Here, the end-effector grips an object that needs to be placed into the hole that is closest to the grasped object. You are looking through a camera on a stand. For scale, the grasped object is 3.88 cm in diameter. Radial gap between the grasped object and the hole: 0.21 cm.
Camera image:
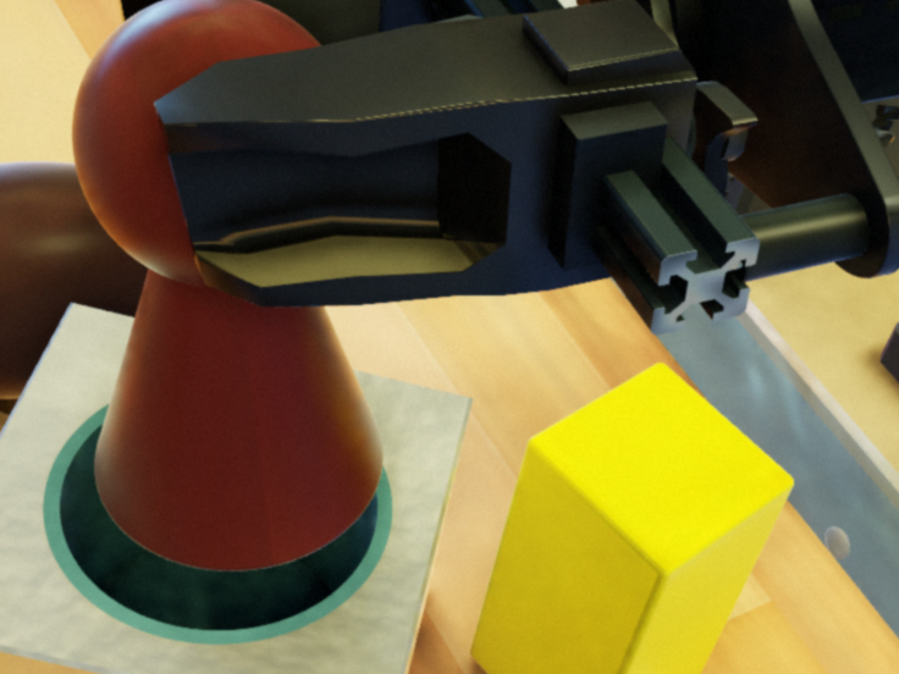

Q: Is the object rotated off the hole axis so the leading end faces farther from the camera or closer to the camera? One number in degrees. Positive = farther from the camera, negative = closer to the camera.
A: -1
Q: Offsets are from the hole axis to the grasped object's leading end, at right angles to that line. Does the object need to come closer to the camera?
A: Yes.
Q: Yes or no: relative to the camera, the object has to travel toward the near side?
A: Yes
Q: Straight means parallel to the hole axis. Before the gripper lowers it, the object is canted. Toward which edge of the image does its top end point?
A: Left
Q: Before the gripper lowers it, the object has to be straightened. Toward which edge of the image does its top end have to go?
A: Right
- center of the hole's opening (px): (223, 499)
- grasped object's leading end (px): (241, 460)
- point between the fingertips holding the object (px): (133, 86)
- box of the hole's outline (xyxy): [60, 384, 377, 630]
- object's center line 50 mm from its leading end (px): (221, 181)
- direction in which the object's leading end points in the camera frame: [-0.13, 0.68, 0.72]
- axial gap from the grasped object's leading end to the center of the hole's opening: 5 mm
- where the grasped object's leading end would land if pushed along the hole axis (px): (240, 483)
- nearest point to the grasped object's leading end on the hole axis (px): (224, 476)
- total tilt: 5°
